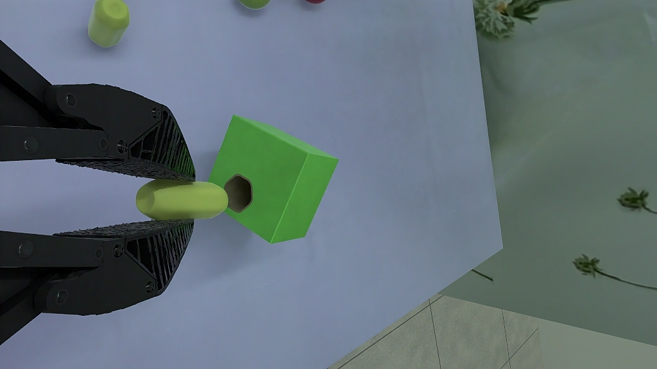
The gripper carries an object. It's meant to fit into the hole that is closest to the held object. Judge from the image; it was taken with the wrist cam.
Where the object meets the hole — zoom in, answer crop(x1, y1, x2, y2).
crop(120, 110, 310, 300)
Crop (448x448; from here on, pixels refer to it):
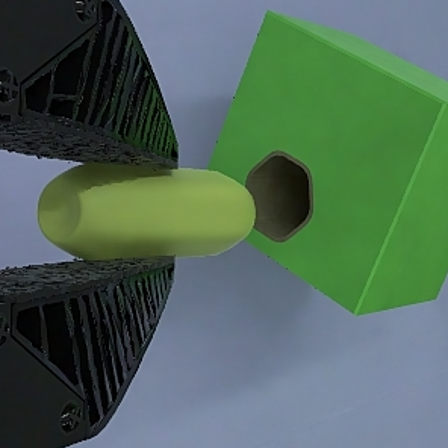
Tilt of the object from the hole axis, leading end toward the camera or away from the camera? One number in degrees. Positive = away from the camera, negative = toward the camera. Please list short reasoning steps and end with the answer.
If it were straight, the object would be seen about 43° from end-on
It's seen about 40° from end-on
Its back end leans 43 - 40 = 3° toward the camera, so its leading end points away from the camera
Final answer: +3
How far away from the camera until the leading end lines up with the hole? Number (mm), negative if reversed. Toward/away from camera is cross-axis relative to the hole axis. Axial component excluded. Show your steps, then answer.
Leading end at (235, 213), hole at (278, 196)
Gap along the axis ≈ 25.3 mm
Pushed straight in, it lands at (299, 211)
Its miss has a component of 20.7 px toward the camera
Scale that way ≈ 2.83 px/mm
Offset = 20.7 / 2.83 = 7.3 mm
Final answer: +7.3
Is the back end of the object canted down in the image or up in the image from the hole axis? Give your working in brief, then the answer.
Leading end at (235, 213)
50 mm back along its center line: (68, 210)
If it were straight, that would be at (60, 217)
The difference has a component of 6.6 px up in the image
At about 4.98 px/mm, that's 6.6 / 4.98 = 1.3 mm
Its back end leans asin(1.3 / 50) = 1° that way, so its leading end points down in the image
Final answer: Up
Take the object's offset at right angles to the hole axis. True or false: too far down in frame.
True
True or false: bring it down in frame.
False
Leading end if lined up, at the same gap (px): (213, 196)
